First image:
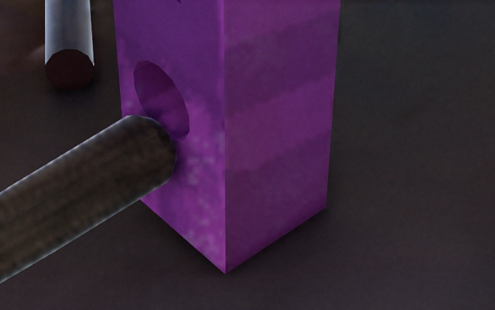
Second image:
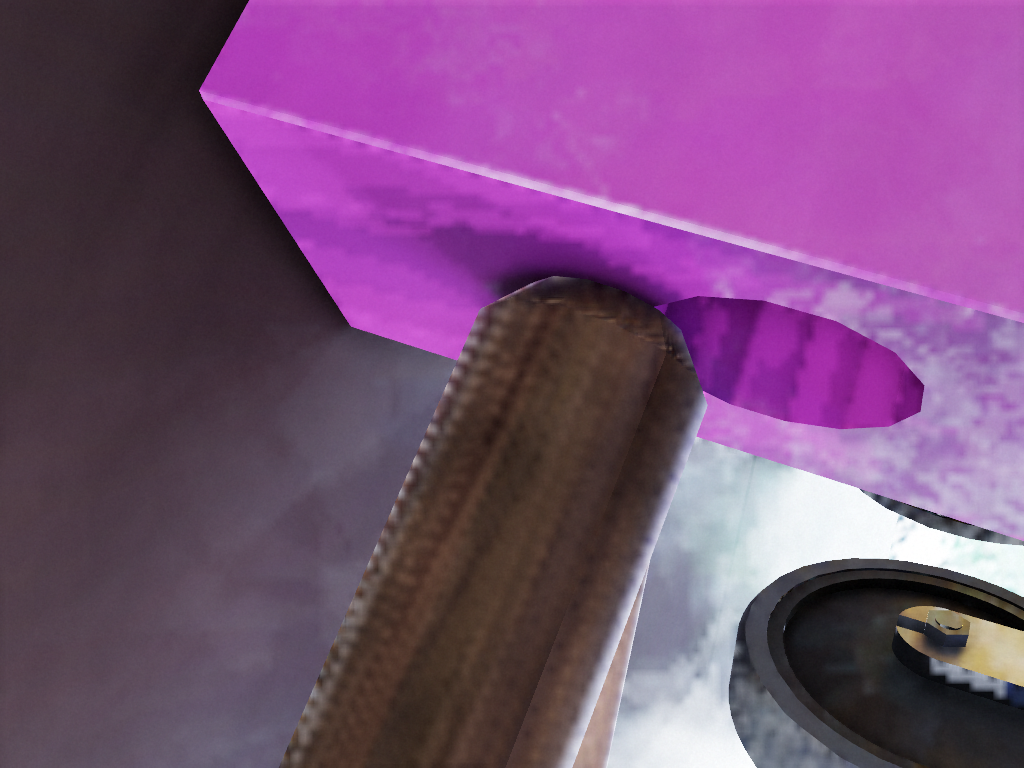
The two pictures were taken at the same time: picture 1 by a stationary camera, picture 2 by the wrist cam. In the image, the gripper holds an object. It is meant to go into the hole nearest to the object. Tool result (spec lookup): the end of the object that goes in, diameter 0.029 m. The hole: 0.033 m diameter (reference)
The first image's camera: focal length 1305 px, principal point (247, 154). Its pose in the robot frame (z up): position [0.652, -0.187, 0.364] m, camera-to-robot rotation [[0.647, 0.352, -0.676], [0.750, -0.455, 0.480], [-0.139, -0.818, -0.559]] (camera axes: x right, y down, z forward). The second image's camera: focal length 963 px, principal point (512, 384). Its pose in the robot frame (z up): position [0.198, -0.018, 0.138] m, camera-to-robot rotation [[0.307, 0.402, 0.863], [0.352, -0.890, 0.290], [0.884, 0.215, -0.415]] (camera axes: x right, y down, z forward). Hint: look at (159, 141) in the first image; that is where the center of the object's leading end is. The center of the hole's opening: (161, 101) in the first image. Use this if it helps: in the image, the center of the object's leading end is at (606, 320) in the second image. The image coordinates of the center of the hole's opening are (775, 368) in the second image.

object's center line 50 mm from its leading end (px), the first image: (50, 207)
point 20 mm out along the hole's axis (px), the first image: (117, 125)
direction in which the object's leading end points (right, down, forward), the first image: [0.75, -0.48, 0.46]
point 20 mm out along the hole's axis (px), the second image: (725, 529)
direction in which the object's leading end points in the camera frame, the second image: [0.38, -0.88, 0.28]
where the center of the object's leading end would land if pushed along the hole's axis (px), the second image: (608, 315)
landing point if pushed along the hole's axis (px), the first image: (161, 140)

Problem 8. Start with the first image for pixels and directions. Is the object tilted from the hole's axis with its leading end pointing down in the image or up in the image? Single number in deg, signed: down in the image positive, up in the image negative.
-1.2

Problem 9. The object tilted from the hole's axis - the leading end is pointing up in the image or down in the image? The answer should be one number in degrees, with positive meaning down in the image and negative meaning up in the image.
-1.2

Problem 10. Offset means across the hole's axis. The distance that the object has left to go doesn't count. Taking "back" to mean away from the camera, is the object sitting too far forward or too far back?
too far back

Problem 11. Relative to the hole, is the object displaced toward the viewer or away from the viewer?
Away from the viewer

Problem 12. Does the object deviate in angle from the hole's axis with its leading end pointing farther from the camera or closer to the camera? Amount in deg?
closer, 1.2°
